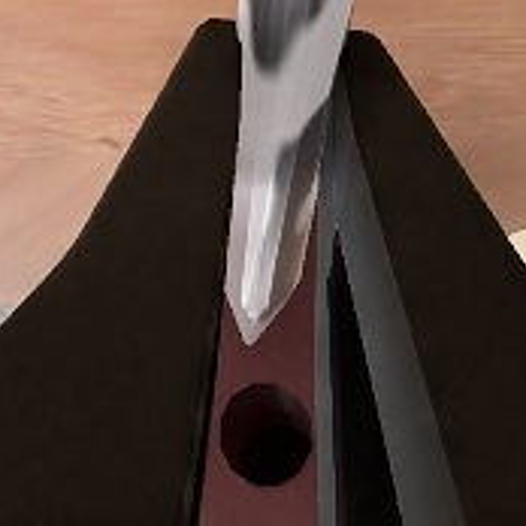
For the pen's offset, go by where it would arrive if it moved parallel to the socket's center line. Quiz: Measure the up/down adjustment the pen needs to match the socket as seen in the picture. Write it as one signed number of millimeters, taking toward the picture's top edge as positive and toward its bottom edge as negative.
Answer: -6.1 mm

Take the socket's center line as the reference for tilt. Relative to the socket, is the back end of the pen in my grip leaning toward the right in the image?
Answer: Yes

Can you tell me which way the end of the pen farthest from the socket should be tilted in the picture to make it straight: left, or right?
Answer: Left

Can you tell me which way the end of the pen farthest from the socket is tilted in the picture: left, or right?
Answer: Right

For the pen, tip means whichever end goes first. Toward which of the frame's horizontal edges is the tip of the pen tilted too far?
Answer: Toward the bottom edge

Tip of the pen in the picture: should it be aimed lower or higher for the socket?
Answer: higher

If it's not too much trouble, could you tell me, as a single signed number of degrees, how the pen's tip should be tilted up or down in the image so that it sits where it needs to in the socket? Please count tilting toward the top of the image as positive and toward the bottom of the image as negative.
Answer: +11°
